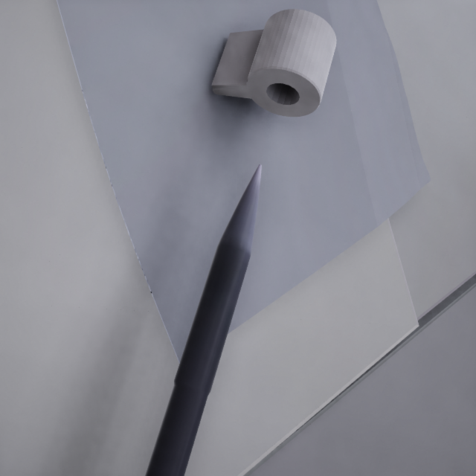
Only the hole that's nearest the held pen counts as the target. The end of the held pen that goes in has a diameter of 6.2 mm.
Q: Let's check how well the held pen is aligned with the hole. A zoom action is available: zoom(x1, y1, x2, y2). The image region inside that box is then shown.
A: zoom(140, 0, 430, 290)
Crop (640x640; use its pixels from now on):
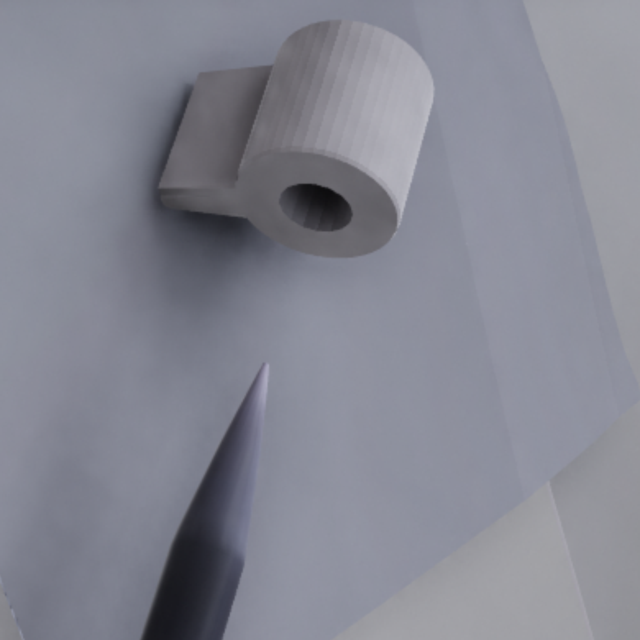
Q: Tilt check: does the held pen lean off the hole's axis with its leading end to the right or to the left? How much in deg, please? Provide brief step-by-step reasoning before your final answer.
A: Leading end at (265, 364)
30 mm back along its center line: (197, 590)
If it were straight, that would be at (197, 590)
The difference has a component of 0.2 px to the left
At about 8.75 px/mm, that's 0.2 / 8.75 = 0.0 mm
Its tail end leans asin(0.0 / 30) = 0° that way
So: 0°
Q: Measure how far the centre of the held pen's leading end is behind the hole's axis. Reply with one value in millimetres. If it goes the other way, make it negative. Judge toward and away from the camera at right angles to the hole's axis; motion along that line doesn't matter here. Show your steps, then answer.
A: Leading end at (265, 364), hole at (315, 208)
Gap along the axis ≈ 25.0 mm
Pushed straight in, it lands at (315, 198)
Its miss has a component of 9.7 px toward the viewer
Scale that way ≈ 4.59 px/mm
Offset = 9.7 / 4.59 = 2.1 mm
So: -2.1
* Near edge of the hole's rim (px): (322, 185)
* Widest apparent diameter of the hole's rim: 75 px
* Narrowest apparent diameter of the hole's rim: 45 px
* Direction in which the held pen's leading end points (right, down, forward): [0.27, -0.91, 0.32]
